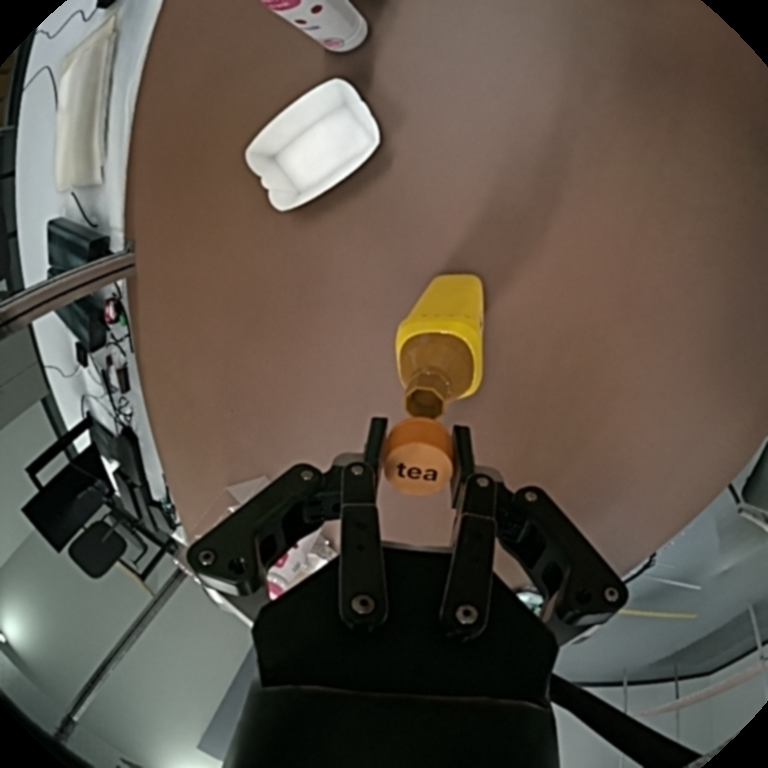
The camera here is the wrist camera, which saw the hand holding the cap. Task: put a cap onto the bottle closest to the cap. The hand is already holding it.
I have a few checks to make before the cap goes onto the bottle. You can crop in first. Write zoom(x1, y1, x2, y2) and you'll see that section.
zoom(330, 300, 500, 470)
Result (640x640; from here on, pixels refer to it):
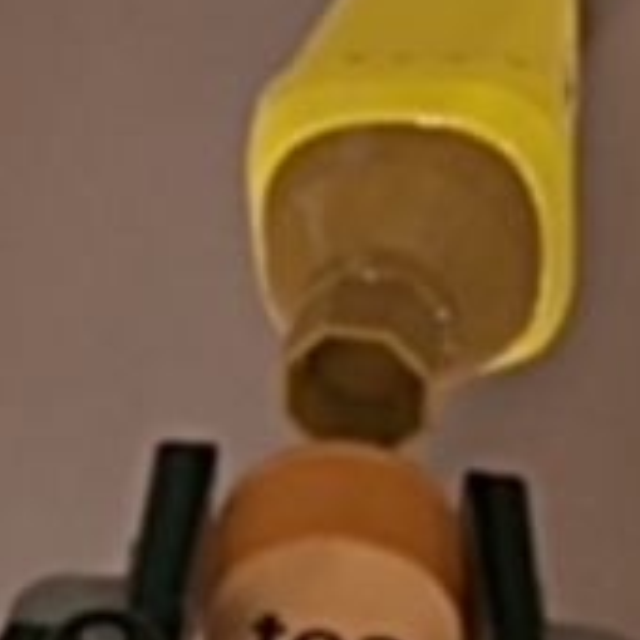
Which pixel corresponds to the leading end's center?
(336, 537)
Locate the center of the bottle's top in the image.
(355, 397)
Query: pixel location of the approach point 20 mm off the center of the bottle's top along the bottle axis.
(329, 475)
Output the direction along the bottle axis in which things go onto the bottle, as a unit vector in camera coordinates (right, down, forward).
[0.28, -0.49, 0.83]
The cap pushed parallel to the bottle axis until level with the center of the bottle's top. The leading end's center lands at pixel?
(382, 387)
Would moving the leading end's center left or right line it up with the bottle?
Left
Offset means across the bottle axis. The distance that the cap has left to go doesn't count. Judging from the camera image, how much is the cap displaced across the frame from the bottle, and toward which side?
3 mm toward the right
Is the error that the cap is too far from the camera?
No
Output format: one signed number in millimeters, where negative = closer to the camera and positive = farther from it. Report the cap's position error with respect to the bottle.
-3
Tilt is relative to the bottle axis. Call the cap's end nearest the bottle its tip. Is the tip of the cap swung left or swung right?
It's swung left.
